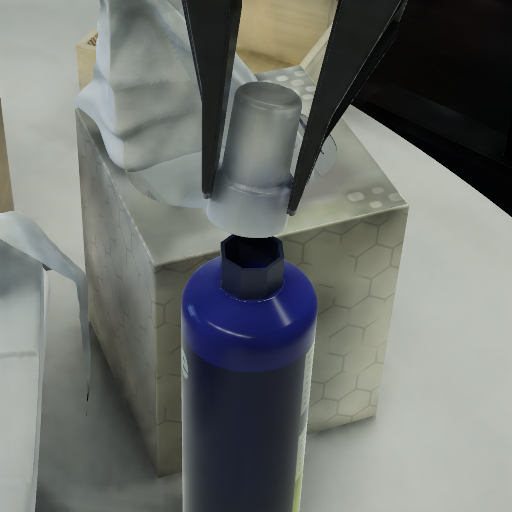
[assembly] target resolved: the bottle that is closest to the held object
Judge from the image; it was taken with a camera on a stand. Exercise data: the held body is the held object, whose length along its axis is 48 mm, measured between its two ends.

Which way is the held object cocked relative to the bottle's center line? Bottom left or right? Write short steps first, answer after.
Bottom at [246, 218]
30 mm back along its center line: [260, 141]
If it were straight, that would be at [249, 148]
The difference has a component of 10.7 px right
At about 2.97 px/mm, that's 10.7 / 2.97 = 3.6 mm
Its tail end leans asin(3.6 / 30) = 7° that way, so its bottom points left
Answer: Left
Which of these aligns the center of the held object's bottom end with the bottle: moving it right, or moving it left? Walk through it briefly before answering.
Bottom at [246, 218], bottle at [252, 249]
Gap along the axis ≈ 10.5 mm
Pushed straight on, it lands at [245, 240]
Its miss has a component of 6.6 px left
Scale that way ≈ 2.81 px/mm
Offset = 6.6 / 2.81 = 2.3 mm
Answer: Right
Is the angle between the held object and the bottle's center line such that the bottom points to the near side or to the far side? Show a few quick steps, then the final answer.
If it were straight, the held object would be seen about 51° from end-on
It's seen about 62° from end-on
Its tail end leans 62 - 51 = 11° to the far side, so its bottom points to the near side
Answer: Near side
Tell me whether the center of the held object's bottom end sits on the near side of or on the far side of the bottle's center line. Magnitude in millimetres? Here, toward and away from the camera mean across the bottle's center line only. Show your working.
Bottom at [246, 218], bottle at [252, 249]
Gap along the axis ≈ 10.5 mm
Pushed straight on, it lands at [245, 240]
Its miss has a component of 8.7 px to the far side
Scale that way ≈ 1.82 px/mm
Offset = 8.7 / 1.82 = 4.8 mm
Answer: Far side, 4.8 mm
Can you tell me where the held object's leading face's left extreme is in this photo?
[205, 212]
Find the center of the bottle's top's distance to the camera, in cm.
42.6 cm
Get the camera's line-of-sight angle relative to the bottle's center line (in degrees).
49°
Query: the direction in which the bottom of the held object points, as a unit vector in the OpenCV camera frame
[-0.16, 0.86, 0.49]
